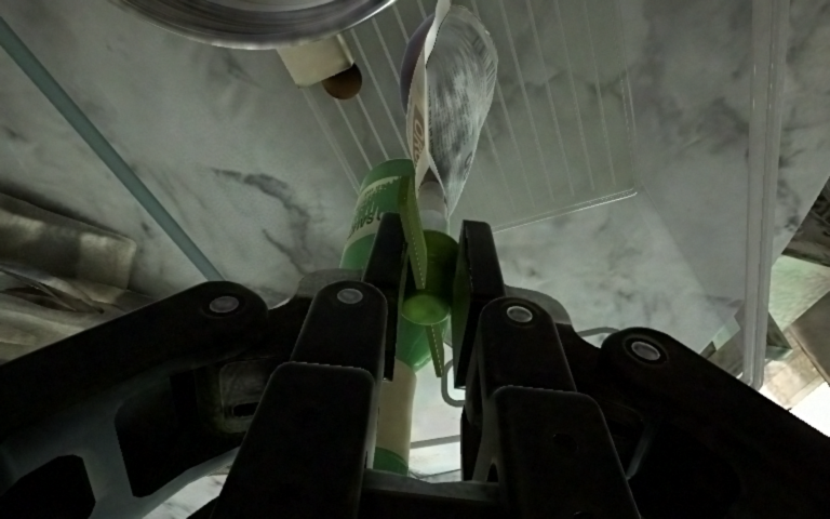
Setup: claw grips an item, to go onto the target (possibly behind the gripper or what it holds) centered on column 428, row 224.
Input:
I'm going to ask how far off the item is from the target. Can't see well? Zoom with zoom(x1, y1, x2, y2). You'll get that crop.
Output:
zoom(380, 190, 520, 330)
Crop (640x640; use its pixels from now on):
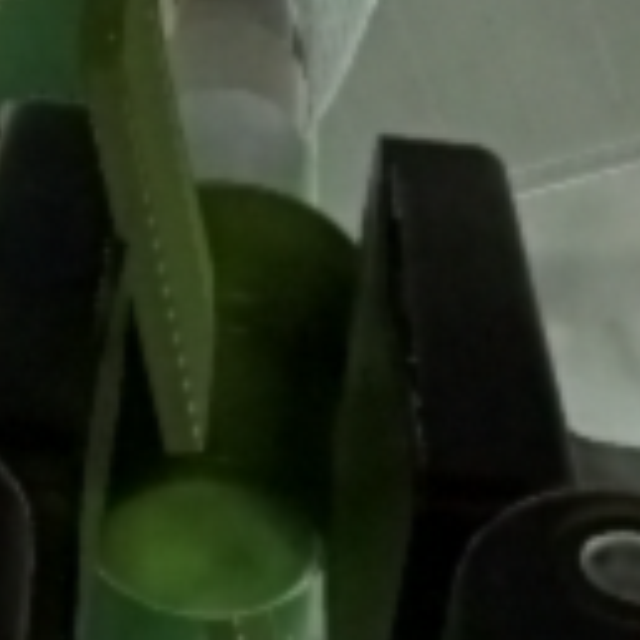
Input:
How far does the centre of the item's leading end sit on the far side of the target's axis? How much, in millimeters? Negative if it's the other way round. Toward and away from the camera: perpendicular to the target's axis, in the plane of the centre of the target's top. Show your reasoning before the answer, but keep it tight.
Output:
Leading end at (221, 271), target at (221, 156)
Gap along the axis ≈ 7.9 mm
Pushed straight on, it lands at (226, 189)
Its miss has a component of 33.0 px farther from the camera
Scale that way ≈ 13.41 px/mm
Offset = 33.0 / 13.41 = 2.5 mm
Answer: +2.5
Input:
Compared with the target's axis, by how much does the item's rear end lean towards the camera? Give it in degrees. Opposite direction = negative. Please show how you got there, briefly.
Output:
Leading end at (221, 271)
20 mm back along its center line: (201, 543)
If it were straight, that would be at (206, 519)
The difference has a component of 25.9 px farther from the camera
At about 13.69 px/mm, that's 25.9 / 13.69 = 1.9 mm
Its rear end leans asin(1.9 / 20) = 5° that way, so its leading end points closer to the camera
Answer: -5
